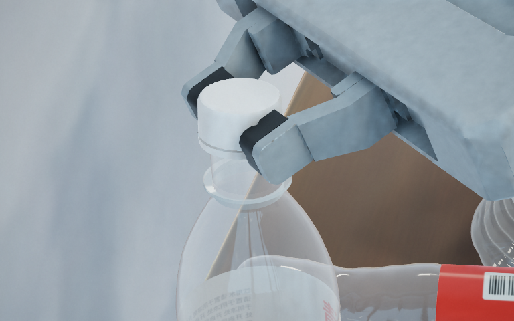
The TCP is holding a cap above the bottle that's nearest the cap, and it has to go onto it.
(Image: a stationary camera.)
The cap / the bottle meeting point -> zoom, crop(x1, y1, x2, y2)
crop(170, 70, 320, 220)
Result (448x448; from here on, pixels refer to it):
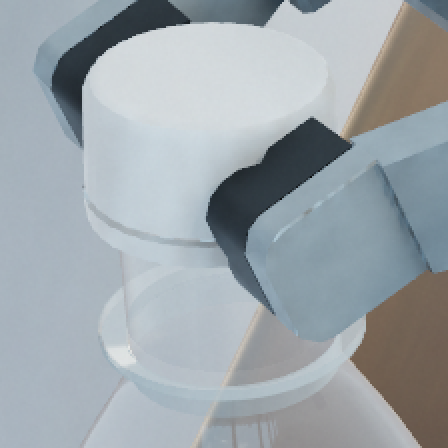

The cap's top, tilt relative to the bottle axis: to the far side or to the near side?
far side

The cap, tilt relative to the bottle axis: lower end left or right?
left

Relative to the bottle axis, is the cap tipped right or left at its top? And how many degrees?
right, 3°

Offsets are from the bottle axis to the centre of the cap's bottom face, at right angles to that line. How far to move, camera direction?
2 mm toward the camera.

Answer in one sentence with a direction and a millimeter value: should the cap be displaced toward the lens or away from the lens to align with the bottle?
It should be displaced 2 mm toward the lens.

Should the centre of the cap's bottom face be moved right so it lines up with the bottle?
yes

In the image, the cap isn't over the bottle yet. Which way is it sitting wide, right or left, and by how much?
Left, 1 mm
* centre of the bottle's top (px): (231, 314)
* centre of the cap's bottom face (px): (212, 207)
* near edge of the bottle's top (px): (237, 386)
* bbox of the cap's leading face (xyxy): [85, 148, 340, 269]
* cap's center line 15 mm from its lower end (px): (209, 97)
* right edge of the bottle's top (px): (364, 303)
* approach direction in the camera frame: [0.07, 0.85, 0.52]
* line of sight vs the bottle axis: 58°
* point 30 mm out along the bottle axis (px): (214, 103)
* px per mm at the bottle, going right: 8.1
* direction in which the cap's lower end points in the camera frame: [0.02, 0.87, 0.49]
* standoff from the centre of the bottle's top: 14 mm
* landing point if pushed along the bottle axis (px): (220, 306)
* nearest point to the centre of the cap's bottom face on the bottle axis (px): (223, 215)
